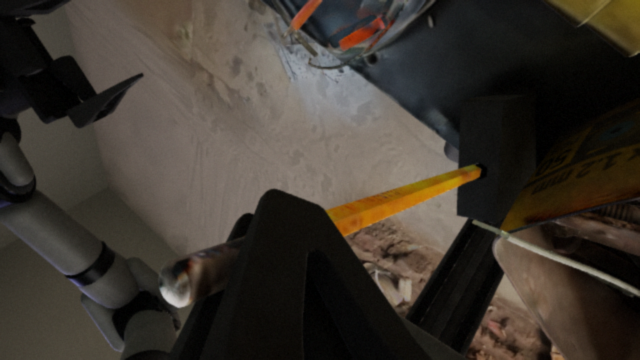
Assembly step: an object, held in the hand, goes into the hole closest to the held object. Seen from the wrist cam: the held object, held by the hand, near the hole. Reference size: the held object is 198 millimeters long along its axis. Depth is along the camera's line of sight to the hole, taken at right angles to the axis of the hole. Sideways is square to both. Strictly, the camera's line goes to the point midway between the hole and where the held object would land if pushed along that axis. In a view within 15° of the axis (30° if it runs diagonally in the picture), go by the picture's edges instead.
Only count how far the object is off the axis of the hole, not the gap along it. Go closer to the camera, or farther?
Farther.

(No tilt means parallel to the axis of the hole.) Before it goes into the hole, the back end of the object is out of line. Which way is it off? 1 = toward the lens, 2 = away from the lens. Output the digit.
1

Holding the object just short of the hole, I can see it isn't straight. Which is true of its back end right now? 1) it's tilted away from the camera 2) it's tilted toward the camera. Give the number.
2
